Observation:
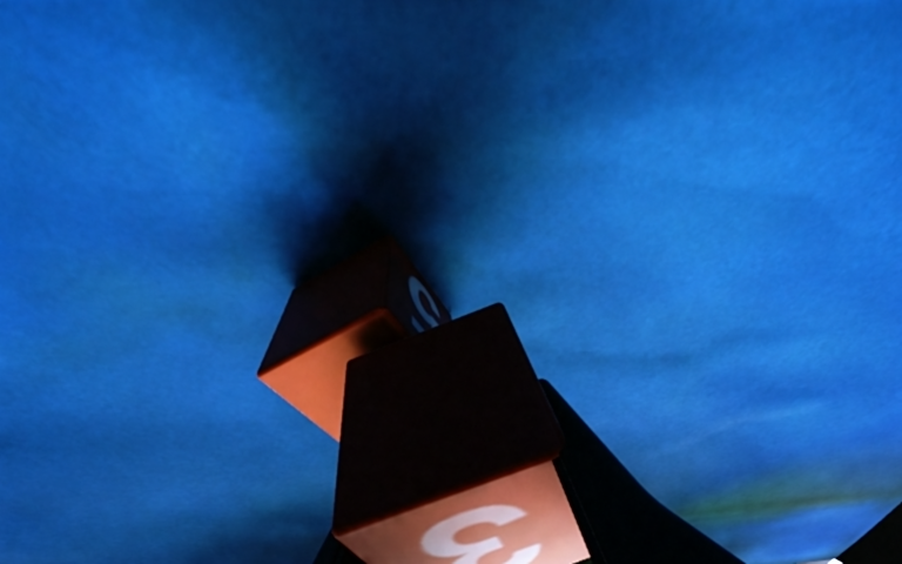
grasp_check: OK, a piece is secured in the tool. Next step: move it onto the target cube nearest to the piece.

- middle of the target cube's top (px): x=364, y=390
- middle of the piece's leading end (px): x=450, y=382
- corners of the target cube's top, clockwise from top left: x=251, y=376, x=383, y=305, x=466, y=401, x=350, y=454
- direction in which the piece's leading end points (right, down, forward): [-0.16, -0.53, 0.83]
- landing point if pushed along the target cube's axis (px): x=449, y=375

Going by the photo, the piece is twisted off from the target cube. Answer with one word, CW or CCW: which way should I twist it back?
CCW

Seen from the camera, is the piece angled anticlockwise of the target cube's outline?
No

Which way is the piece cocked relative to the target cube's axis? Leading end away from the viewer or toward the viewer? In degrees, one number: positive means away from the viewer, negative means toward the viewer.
1

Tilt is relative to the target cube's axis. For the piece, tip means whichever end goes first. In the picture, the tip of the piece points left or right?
left

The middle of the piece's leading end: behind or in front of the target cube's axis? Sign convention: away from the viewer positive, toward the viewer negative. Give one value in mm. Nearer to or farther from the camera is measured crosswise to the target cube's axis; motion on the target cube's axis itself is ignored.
-3.6

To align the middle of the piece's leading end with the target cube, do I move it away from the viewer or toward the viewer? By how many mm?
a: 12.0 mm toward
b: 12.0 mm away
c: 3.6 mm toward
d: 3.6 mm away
d

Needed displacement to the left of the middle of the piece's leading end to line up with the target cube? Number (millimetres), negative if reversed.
16.8

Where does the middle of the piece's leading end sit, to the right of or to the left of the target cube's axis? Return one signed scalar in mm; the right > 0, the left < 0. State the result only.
16.8
